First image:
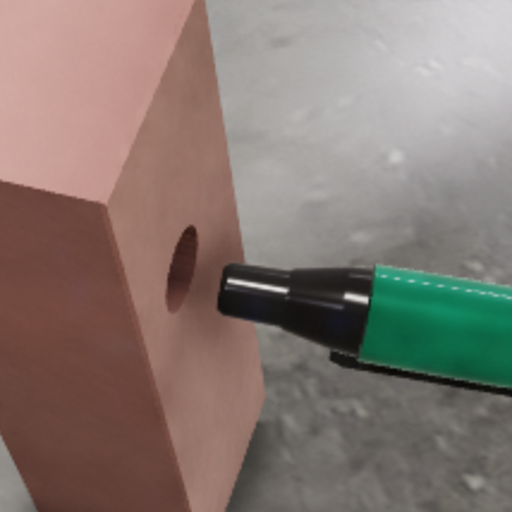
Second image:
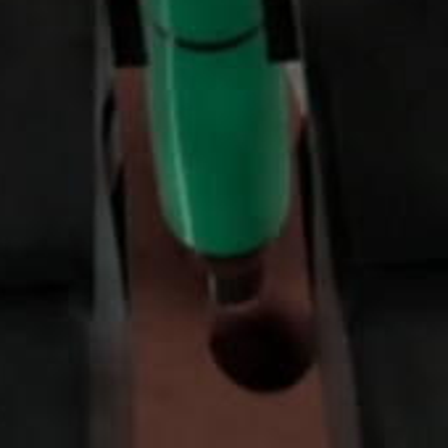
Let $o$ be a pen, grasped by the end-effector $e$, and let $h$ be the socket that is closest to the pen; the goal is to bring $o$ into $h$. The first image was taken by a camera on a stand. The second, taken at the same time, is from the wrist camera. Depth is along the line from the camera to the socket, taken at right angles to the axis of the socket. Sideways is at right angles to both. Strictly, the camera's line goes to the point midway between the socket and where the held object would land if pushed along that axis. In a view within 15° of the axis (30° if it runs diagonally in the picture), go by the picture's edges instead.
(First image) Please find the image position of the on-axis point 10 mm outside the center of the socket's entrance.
(264, 289)
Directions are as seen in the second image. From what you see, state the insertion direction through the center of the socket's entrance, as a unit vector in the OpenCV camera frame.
[-0.12, 0.46, 0.88]
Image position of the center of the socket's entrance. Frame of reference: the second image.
(263, 338)
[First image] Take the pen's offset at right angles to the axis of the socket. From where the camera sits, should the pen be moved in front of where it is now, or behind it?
in front
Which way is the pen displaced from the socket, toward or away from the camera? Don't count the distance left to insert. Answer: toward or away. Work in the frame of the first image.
away
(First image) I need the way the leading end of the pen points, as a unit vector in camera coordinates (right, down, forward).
[-0.98, -0.17, 0.09]
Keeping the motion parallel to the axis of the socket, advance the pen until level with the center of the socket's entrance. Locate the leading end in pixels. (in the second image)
(225, 291)
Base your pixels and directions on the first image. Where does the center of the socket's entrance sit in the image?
(182, 269)
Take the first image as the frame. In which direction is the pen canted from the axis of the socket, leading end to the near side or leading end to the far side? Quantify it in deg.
Near side, 12°
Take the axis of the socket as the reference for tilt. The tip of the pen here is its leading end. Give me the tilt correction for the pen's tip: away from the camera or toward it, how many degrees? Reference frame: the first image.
Away from the camera, 12°
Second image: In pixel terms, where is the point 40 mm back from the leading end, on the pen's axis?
(215, 76)
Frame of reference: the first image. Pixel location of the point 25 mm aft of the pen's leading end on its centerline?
(428, 323)
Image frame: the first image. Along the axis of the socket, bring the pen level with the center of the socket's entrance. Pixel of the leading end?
(192, 281)
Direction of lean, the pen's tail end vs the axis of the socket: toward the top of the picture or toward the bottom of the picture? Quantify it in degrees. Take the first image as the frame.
Up, 4°
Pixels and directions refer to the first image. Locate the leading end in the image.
(219, 287)
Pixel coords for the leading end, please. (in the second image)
(231, 279)
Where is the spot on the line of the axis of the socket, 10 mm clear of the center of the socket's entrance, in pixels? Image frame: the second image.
(281, 304)
